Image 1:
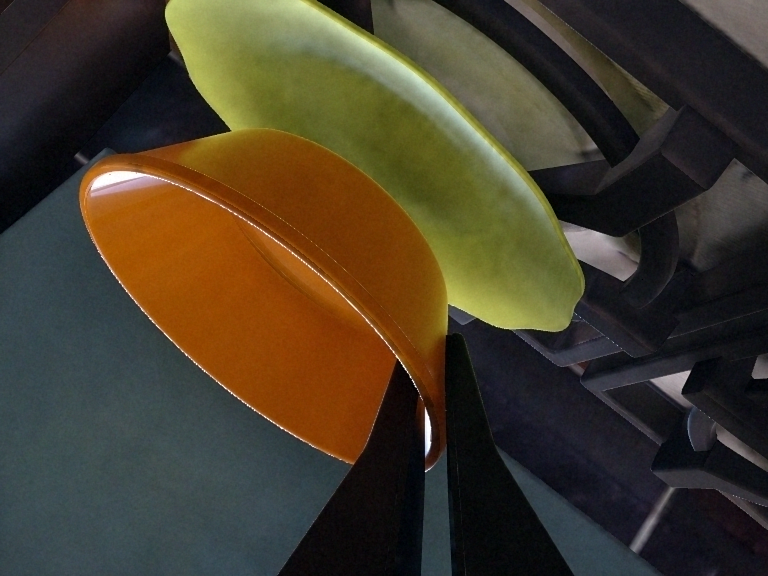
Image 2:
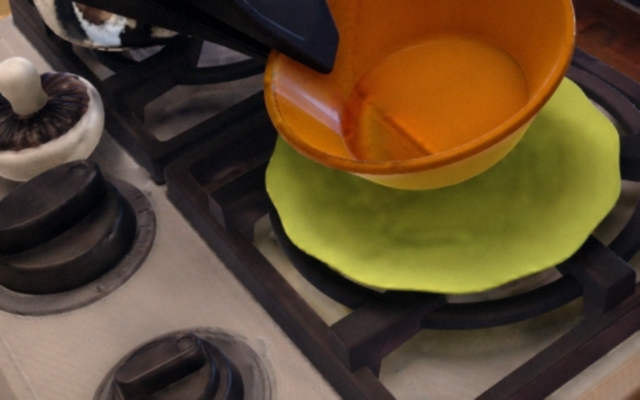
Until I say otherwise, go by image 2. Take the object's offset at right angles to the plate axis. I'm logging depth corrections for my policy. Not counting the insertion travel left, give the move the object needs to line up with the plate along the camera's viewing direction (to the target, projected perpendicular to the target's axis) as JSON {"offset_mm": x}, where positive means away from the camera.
{"offset_mm": -0.9}
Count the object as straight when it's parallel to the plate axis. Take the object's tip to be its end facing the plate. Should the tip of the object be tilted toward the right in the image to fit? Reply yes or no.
no
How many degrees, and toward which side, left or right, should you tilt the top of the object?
9 degrees, right
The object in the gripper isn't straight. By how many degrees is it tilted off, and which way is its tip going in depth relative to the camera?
6°, tip away from the camera
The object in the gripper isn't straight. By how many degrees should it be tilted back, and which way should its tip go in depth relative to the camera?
6°, tip toward the camera
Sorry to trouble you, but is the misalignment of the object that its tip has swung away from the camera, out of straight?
Yes
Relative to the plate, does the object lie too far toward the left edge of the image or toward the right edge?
It lies too far toward the left edge.
